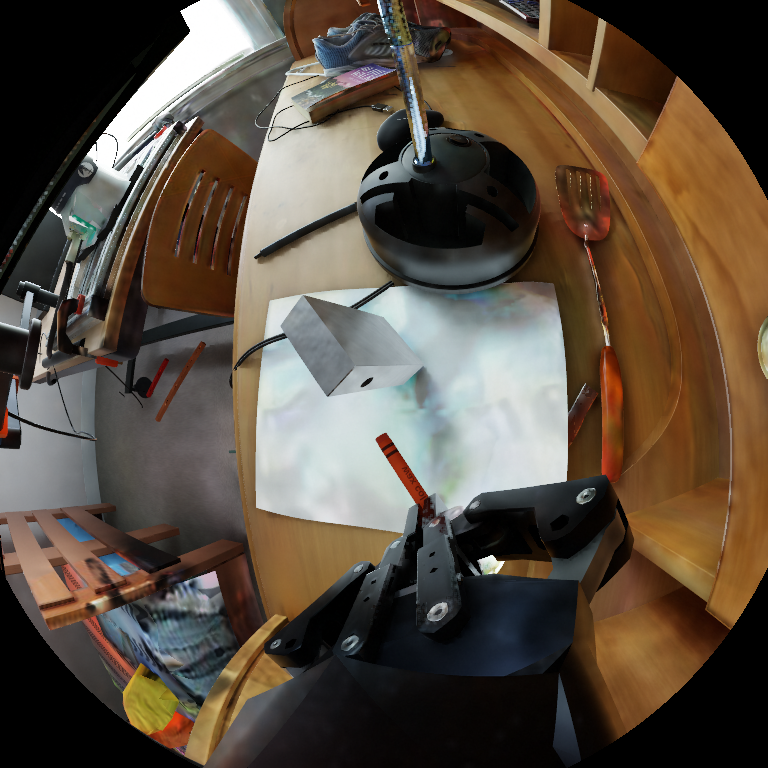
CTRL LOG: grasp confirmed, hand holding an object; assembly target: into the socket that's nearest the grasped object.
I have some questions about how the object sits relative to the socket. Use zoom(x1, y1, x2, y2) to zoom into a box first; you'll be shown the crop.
zoom(290, 340, 440, 490)
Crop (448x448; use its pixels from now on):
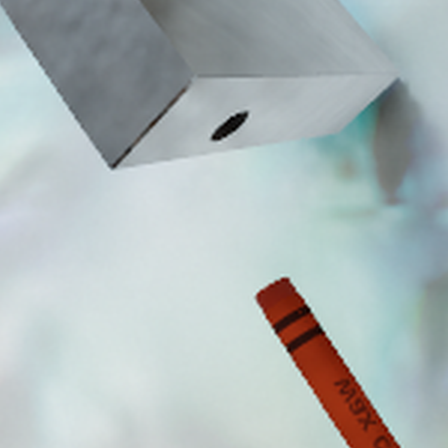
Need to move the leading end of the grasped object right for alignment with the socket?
Yes
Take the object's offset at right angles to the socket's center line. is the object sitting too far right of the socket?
no
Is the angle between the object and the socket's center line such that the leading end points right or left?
Right
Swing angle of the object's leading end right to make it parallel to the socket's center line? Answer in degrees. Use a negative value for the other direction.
-4
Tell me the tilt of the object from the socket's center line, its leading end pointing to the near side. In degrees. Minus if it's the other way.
-3
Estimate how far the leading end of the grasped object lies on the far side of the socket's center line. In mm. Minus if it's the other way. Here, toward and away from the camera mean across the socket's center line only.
-2.8
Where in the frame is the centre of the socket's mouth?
(229, 126)
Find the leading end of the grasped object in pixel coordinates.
(270, 286)
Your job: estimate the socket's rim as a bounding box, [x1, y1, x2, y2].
[210, 110, 249, 141]
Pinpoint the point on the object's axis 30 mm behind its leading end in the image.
(356, 419)
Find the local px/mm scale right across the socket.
5.0
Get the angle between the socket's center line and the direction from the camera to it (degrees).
73°
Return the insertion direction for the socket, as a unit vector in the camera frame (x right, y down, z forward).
[-0.59, -0.76, 0.25]
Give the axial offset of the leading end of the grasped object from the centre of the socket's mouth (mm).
31.1 mm
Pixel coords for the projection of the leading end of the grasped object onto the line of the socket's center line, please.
(323, 249)
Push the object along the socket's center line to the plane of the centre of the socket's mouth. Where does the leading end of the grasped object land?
(177, 160)
